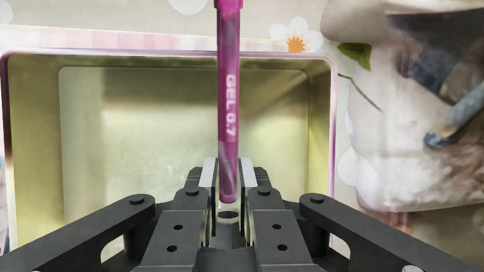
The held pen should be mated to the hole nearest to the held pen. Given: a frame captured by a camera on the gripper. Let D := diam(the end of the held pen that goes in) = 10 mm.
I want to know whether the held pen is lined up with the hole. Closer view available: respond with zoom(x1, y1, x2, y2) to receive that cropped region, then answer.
zoom(190, 130, 290, 230)
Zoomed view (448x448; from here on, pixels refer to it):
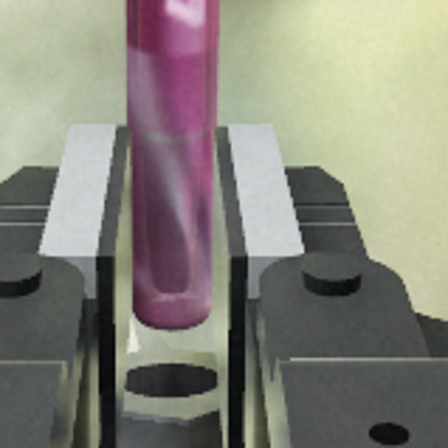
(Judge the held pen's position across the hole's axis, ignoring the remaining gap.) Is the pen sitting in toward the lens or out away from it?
out
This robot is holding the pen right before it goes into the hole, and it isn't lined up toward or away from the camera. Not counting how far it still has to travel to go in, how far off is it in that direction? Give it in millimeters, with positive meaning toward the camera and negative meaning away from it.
-1.9 mm
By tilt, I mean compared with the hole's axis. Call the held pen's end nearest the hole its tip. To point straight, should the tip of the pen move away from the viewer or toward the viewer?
toward
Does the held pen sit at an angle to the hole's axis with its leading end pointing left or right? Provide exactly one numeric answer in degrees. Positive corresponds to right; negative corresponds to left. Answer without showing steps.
0
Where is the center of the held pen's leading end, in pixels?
(171, 316)
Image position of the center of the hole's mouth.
(170, 379)
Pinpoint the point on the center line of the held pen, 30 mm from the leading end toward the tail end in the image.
(173, 73)
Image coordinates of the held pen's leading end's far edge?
(171, 296)
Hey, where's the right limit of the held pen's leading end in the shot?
(212, 316)
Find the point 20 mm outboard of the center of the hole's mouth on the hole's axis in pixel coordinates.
(170, 208)
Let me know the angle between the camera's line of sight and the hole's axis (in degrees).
71 deg
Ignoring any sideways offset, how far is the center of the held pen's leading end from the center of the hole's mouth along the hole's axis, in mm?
6.9 mm
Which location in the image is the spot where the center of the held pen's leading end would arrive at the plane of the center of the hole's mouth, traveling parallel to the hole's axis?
(171, 374)
